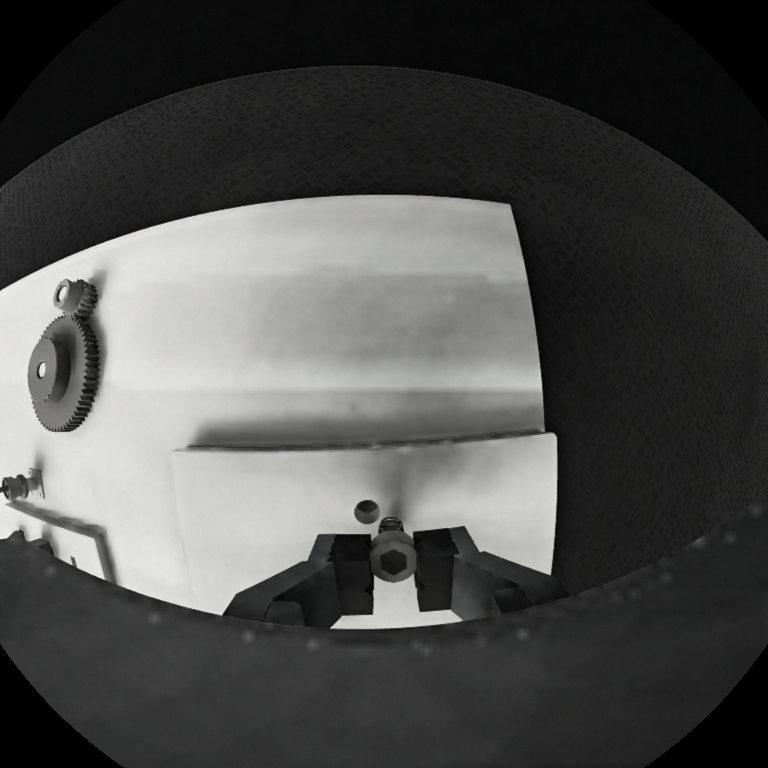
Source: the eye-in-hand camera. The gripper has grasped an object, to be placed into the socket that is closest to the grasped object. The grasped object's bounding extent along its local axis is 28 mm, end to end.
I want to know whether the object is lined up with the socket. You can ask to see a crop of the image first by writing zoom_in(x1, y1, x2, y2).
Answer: zoom_in(350, 480, 460, 590)
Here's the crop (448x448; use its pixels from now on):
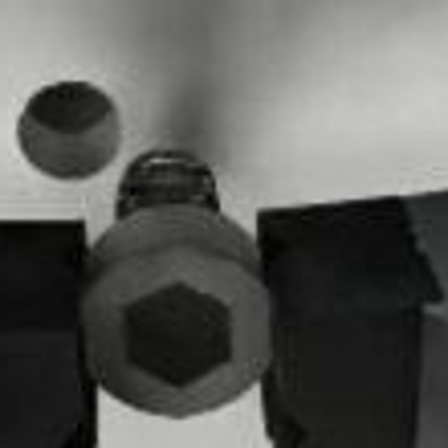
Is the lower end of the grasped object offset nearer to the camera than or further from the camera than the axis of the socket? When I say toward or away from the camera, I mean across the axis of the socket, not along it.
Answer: Further
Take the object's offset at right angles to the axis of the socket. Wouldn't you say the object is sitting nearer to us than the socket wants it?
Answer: No
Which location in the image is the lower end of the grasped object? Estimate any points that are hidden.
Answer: [166, 191]
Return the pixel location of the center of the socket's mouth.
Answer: [70, 131]
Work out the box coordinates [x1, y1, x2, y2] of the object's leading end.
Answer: [115, 144, 217, 237]
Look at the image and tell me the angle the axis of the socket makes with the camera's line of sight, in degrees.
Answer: 17 degrees
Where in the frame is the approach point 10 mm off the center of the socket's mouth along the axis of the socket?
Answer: [72, 168]
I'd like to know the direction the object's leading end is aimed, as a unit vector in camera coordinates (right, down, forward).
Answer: [-0.01, 0.11, 0.99]
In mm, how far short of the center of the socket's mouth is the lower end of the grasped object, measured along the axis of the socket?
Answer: 4.3 mm
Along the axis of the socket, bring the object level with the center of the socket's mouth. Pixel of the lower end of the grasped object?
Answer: [162, 175]
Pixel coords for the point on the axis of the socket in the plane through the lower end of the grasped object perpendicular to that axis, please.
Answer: [71, 146]
